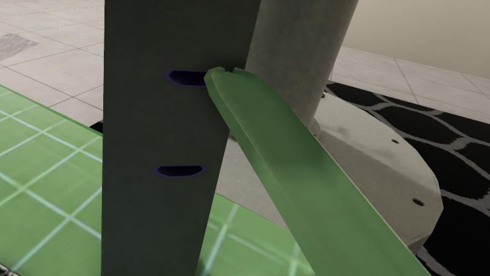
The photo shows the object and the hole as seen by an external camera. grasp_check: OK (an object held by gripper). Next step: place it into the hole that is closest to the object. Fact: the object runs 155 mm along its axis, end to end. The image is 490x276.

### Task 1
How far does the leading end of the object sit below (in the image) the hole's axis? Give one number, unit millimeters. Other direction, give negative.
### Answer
-8

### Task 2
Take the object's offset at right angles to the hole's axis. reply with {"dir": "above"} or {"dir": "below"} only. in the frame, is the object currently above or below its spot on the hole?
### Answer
{"dir": "above"}

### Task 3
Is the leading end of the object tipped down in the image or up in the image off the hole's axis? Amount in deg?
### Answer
3° up

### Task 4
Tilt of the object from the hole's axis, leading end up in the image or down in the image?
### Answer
up

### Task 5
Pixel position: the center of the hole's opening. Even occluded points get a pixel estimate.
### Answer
[195, 78]

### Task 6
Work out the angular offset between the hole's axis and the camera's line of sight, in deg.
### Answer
27

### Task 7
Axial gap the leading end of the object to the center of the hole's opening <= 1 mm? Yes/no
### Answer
no

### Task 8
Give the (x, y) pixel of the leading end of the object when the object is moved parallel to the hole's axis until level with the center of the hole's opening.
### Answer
[208, 50]
